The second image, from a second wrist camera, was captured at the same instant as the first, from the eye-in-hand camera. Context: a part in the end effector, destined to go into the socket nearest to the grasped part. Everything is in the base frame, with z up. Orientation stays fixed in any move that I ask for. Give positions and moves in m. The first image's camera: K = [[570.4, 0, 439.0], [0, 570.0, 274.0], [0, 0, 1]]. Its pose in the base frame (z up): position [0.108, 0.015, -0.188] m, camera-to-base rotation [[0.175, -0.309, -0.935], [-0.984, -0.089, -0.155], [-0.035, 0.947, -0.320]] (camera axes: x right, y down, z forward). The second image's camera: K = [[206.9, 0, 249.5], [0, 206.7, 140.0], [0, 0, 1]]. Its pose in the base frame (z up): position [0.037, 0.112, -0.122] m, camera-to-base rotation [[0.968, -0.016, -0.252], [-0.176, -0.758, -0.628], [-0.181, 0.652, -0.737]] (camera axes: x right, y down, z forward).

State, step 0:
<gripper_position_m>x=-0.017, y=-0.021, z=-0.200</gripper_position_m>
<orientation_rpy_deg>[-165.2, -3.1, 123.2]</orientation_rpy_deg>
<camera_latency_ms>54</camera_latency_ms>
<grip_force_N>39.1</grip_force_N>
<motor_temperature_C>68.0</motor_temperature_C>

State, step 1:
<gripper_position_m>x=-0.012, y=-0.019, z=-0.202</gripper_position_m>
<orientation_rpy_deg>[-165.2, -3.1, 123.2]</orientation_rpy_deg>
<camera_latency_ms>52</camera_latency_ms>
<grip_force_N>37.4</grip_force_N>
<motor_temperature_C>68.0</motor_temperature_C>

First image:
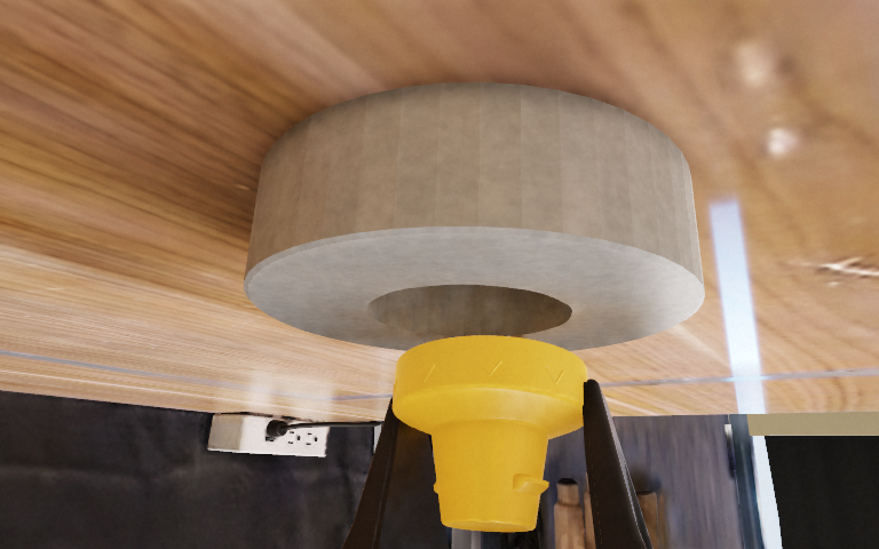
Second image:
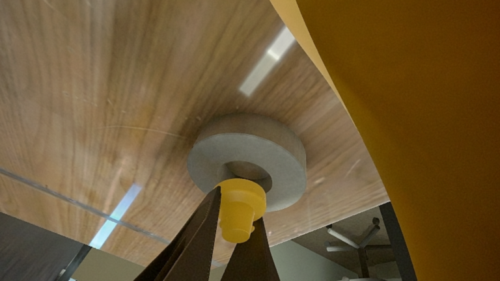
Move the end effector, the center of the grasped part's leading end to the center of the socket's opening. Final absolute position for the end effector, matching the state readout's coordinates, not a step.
x=-0.009, y=-0.013, z=-0.213
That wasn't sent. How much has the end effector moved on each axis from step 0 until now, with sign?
x=0.005, y=0.002, z=-0.002
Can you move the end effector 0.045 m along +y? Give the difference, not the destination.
x=0.000, y=0.045, z=0.000
